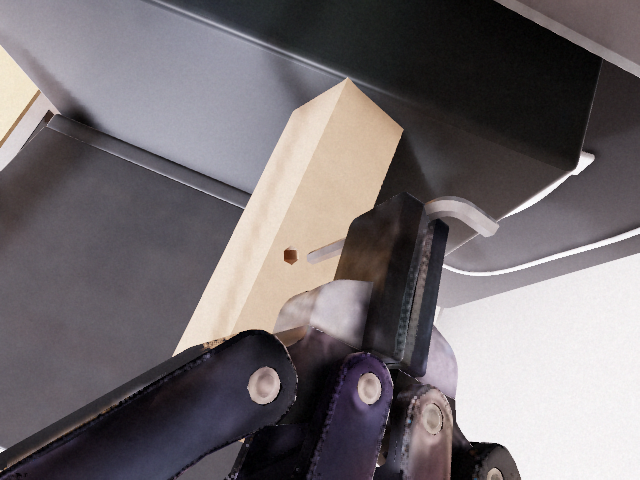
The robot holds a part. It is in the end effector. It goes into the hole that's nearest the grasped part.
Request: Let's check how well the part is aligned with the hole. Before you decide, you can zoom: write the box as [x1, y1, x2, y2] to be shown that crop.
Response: [210, 180, 370, 340]
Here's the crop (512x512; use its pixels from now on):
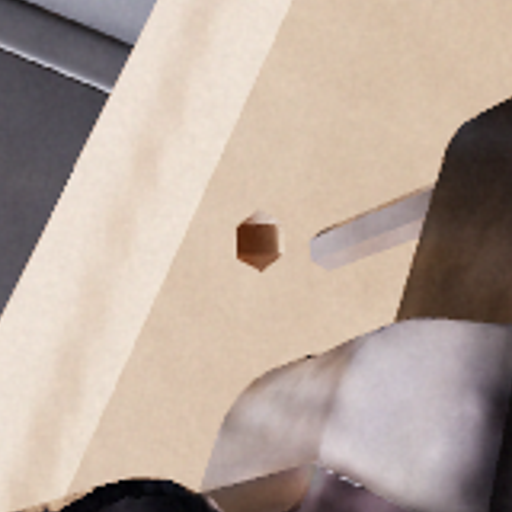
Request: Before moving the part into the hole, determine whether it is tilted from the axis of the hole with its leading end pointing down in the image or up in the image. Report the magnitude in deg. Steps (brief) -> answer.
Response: Leading end at x=326, y=250
10 mm back along its center line: x=378, y=229
If it were straight, that would be at x=381, y=249
The difference has a component of 19.9 px up in the image
At about 10.4 px/mm, that's 19.9 / 10.4 = 1.9 mm
Its back end leans asin(1.9 / 10) = 11° that way, so its leading end points down in the image
Answer: Down, 11°
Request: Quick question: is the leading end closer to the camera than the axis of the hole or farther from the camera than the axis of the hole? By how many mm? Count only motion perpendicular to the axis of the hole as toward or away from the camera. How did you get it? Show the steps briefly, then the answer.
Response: Leading end at x=326, y=250, hole at x=260, y=240
Gap along the axis ≈ 29.5 mm
Pushed straight in, it lands at x=196, y=251
Its miss has a component of 64.1 px closer to the camera
Scale that way ≈ 7.26 px/mm
Offset = 64.1 / 7.26 = 8.8 mm
Answer: Closer, 8.8 mm
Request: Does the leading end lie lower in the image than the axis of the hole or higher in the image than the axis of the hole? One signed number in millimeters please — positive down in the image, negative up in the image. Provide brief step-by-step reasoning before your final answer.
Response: Leading end at x=326, y=250, hole at x=260, y=240
Gap along the axis ≈ 29.5 mm
Pushed straight in, it lands at x=196, y=251
Its miss has a component of 9.7 px down in the image
Scale that way ≈ 8.19 px/mm
Offset = 9.7 / 8.19 = 1.2 mm
Answer: 1.2
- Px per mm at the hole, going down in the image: 8.1
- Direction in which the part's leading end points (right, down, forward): [-0.52, 0.23, 0.82]
